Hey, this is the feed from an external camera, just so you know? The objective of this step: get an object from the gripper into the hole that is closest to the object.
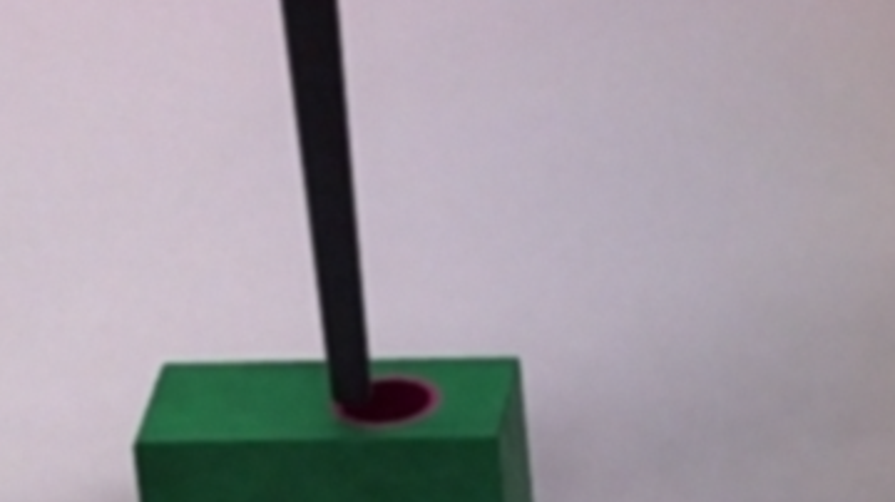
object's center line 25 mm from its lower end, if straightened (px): (333, 223)
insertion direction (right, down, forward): [0.11, 0.89, 0.45]
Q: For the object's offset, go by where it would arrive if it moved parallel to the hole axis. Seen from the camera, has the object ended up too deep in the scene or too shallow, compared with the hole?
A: Too shallow
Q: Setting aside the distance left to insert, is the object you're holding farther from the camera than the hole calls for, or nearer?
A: Nearer
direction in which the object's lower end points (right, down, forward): [0.11, 0.88, 0.46]
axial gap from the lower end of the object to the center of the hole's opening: 1.7 mm
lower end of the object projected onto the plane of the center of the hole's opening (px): (353, 413)
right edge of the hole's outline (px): (431, 396)
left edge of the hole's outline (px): (340, 405)
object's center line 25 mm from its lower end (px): (333, 224)
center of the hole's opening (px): (385, 401)
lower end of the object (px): (352, 401)
